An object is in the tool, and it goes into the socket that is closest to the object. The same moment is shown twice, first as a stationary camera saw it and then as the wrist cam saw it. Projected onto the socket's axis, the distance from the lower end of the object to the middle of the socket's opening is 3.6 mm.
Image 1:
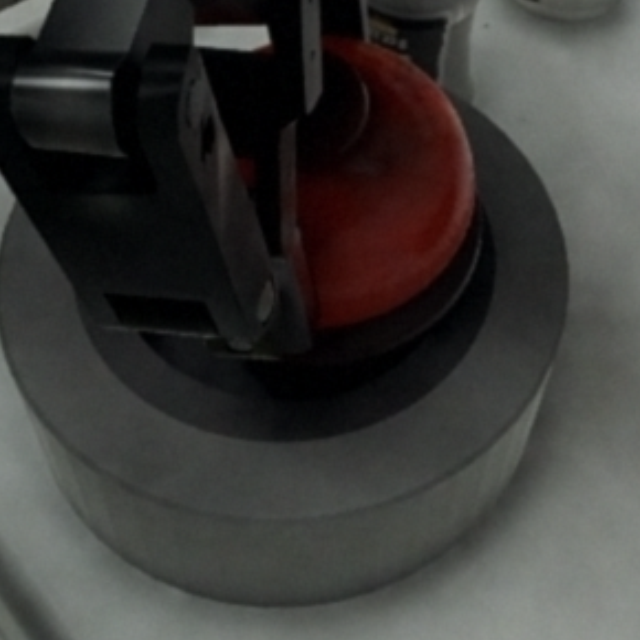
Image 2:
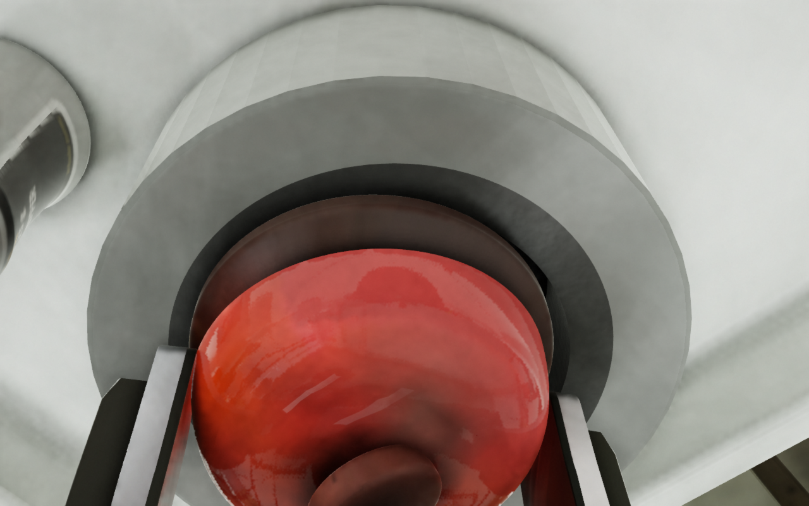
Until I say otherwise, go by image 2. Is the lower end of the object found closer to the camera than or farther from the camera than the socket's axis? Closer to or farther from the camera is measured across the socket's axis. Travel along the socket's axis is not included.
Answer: Closer
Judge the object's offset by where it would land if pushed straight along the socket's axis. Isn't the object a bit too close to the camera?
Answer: Yes
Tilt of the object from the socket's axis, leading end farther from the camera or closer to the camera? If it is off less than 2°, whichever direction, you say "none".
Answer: Closer
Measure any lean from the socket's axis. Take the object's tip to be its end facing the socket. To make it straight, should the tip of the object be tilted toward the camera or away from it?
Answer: The tip should be tilted 2° away from the camera.
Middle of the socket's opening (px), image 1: (287, 247)
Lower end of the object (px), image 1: (318, 222)
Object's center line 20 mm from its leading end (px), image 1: (315, 165)
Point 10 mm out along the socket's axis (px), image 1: (286, 220)
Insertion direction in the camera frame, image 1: [-0.05, 0.65, 0.76]
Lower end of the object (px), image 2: (372, 348)
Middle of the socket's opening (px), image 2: (392, 364)
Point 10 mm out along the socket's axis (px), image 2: (393, 395)
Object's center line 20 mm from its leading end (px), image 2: (373, 418)
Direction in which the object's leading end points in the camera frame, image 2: [-0.04, -0.55, 0.83]
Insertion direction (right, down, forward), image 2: [-0.03, -0.51, 0.86]
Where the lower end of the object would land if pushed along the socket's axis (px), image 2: (372, 338)
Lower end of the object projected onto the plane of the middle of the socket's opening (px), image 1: (318, 231)
